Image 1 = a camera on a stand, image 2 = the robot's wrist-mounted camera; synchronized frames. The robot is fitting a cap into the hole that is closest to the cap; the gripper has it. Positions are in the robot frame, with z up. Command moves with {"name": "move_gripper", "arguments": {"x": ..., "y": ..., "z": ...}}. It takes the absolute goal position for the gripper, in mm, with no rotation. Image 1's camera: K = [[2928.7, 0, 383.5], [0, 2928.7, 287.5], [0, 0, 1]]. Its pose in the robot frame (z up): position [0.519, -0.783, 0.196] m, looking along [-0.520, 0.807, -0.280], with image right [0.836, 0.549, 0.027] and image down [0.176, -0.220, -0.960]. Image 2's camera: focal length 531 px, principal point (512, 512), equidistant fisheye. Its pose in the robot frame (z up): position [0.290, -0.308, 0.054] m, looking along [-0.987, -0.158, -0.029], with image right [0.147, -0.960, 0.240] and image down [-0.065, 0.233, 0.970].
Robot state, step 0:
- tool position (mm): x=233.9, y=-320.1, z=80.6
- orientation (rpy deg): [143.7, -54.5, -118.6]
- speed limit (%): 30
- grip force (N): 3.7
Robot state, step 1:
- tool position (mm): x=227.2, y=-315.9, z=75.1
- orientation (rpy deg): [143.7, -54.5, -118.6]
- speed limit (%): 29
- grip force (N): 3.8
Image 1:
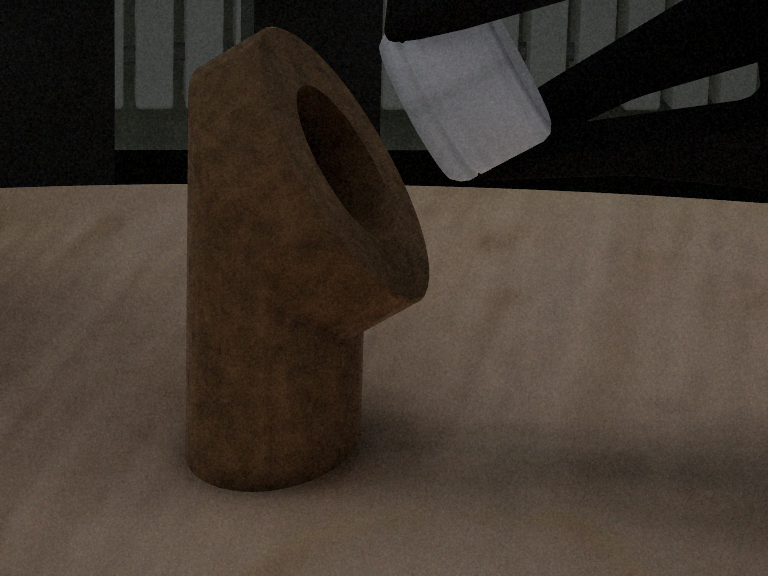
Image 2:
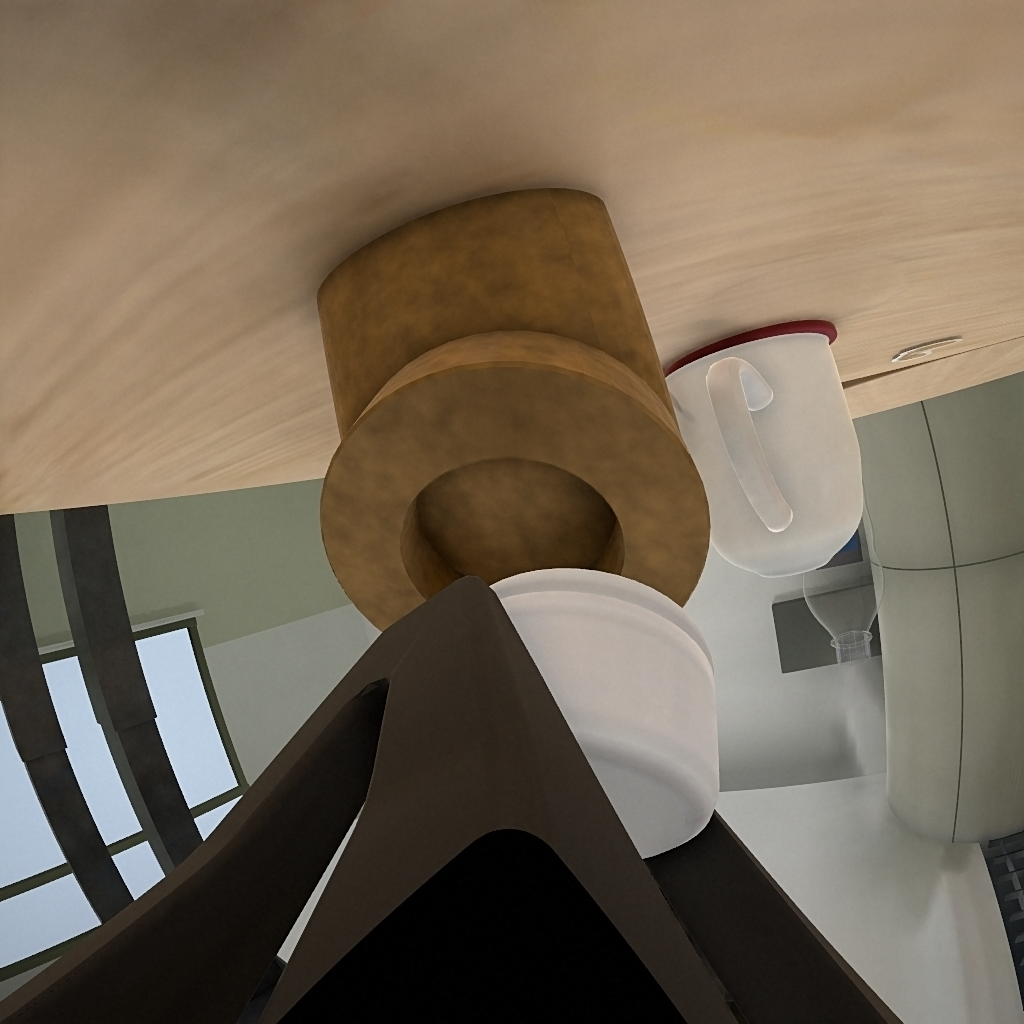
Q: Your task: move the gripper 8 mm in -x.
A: {"name": "move_gripper", "arguments": {"x": 219.2, "y": -315.9, "z": 75.1}}
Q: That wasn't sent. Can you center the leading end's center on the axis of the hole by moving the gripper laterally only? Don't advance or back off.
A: {"name": "move_gripper", "arguments": {"x": 225.0, "y": -306.6, "z": 72.8}}
